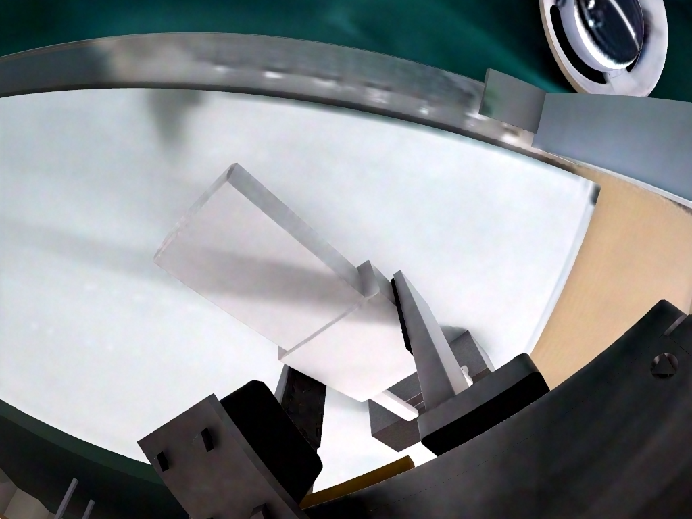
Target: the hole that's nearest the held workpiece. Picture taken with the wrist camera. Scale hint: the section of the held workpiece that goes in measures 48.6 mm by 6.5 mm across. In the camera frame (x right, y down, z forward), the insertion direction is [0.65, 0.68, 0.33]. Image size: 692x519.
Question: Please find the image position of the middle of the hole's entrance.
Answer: (431, 391)
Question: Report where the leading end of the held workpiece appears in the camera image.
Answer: (438, 400)
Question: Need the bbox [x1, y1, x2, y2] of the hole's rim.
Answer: [399, 367, 465, 413]
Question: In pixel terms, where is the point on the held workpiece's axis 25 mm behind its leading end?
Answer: (419, 386)
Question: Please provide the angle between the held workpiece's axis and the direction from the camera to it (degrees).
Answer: 32.8
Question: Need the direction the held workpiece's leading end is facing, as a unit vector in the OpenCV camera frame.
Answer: [0.63, 0.59, 0.50]
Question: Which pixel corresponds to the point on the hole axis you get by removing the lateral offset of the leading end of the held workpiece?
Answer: (430, 390)
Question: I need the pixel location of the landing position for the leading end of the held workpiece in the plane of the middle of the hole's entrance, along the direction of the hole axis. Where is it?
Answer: (440, 401)
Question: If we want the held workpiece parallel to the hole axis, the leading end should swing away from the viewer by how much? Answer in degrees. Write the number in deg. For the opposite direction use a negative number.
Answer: -10.3
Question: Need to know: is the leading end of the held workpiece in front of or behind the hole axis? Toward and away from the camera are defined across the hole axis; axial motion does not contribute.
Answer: in front
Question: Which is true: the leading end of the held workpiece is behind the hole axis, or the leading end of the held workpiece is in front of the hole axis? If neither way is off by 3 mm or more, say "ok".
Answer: in front
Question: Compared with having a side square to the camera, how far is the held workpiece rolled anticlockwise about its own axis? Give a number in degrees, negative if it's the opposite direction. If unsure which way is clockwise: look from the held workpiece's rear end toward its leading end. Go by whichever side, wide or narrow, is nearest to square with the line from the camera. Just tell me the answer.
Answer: -28.3
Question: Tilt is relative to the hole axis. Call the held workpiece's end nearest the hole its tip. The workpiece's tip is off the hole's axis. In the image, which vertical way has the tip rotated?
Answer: Up
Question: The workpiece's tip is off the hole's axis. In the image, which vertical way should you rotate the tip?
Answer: Down
